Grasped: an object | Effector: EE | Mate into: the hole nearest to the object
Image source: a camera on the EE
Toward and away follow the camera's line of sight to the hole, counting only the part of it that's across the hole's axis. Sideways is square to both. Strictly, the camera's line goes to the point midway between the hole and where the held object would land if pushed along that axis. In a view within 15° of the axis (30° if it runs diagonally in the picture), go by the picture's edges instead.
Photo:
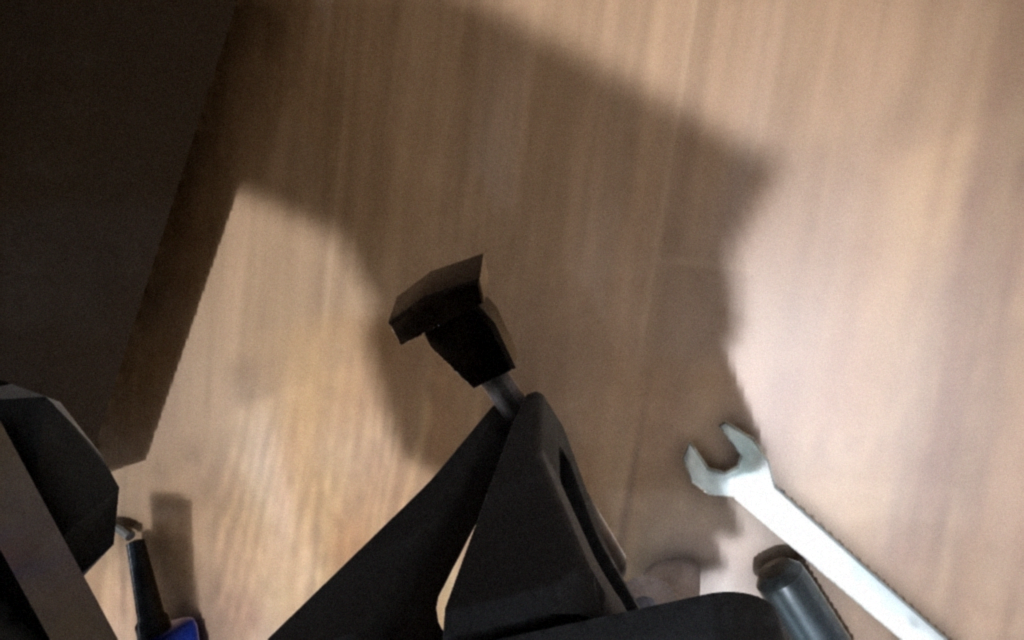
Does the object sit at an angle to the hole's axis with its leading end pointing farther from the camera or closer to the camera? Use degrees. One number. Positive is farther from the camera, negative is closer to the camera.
-1

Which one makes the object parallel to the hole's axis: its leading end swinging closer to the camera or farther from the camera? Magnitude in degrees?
Farther, 1°

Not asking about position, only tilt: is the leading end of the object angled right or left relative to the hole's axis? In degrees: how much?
Left, 1°

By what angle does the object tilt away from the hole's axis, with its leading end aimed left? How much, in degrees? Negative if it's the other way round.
1

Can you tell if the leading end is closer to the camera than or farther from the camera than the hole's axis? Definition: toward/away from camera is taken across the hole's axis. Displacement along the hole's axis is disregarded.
Farther

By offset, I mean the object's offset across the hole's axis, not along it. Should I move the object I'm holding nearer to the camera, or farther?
I should move it nearer.

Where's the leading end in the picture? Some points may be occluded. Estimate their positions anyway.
(621, 572)

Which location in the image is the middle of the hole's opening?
(642, 610)

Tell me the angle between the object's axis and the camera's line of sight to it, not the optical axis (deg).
37°

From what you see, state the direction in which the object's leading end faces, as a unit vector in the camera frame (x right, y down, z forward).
[0.45, 0.74, 0.50]

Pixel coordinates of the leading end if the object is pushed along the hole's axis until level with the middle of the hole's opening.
(643, 601)
